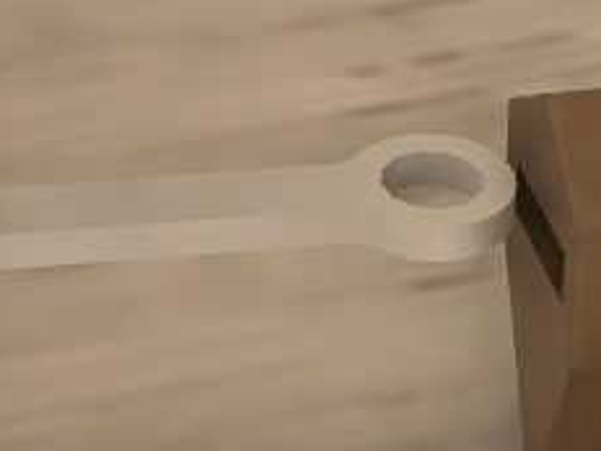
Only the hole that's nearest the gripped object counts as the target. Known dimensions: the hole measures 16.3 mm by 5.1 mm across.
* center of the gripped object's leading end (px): (513, 190)
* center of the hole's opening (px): (539, 232)
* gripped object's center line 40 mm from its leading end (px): (63, 225)
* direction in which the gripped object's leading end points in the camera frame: [0.98, -0.07, 0.21]
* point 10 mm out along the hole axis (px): (429, 243)
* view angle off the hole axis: 76°
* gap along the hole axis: 2.1 mm
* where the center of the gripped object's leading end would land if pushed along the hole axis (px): (536, 188)
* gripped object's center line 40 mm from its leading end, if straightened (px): (64, 235)
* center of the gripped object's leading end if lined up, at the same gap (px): (516, 234)
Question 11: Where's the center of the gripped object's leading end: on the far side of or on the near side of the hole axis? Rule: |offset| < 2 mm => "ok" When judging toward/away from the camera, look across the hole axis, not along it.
ok
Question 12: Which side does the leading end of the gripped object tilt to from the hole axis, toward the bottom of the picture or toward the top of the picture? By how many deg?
down, 1°
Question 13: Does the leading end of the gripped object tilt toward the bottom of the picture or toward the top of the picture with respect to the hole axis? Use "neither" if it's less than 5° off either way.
neither
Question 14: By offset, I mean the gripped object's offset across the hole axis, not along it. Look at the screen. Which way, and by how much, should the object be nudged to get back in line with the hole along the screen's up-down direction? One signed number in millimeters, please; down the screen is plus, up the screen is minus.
+3.9 mm
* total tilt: 1°
